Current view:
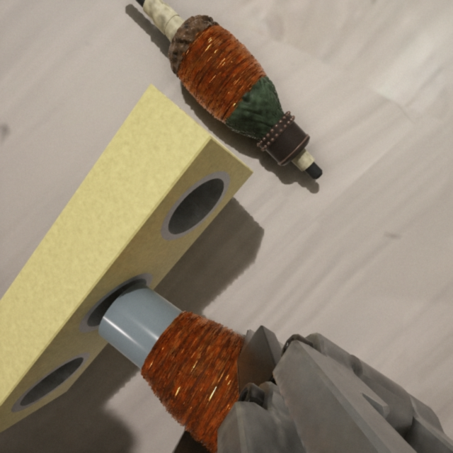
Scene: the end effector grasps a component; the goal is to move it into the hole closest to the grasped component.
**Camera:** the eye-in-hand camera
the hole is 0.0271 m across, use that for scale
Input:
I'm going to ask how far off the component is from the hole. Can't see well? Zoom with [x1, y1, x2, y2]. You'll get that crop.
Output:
[0, 213, 240, 453]
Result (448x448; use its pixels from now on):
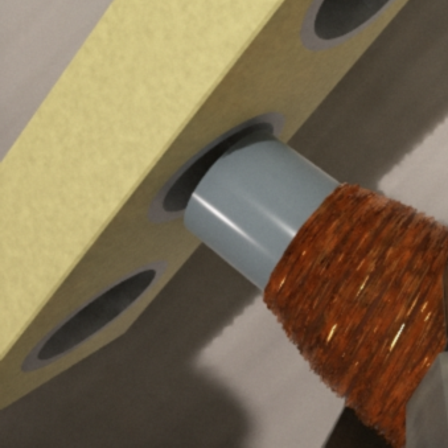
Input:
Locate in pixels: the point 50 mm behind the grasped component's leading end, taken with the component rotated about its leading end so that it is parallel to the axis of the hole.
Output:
(387, 374)
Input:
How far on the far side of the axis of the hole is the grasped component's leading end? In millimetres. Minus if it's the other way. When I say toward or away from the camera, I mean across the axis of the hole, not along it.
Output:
-1
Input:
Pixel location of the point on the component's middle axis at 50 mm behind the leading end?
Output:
(423, 327)
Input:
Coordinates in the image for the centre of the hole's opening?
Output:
(222, 166)
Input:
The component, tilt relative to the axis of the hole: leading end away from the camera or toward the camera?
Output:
Away
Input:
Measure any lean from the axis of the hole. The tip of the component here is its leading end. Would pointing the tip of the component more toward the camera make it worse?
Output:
No
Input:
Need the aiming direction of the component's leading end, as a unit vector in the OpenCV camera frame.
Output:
[-0.83, -0.50, 0.24]
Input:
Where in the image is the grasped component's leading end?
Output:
(231, 179)
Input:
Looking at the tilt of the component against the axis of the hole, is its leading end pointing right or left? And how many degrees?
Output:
Left, 12°
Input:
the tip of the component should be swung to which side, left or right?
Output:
right
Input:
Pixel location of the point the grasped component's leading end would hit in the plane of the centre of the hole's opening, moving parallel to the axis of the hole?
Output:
(220, 166)
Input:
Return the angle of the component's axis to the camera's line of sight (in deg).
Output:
69°
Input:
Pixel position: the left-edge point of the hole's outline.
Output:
(165, 210)
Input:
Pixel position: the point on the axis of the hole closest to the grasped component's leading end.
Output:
(232, 179)
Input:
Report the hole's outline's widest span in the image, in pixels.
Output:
137 px
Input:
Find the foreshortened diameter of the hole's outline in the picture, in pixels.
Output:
38 px
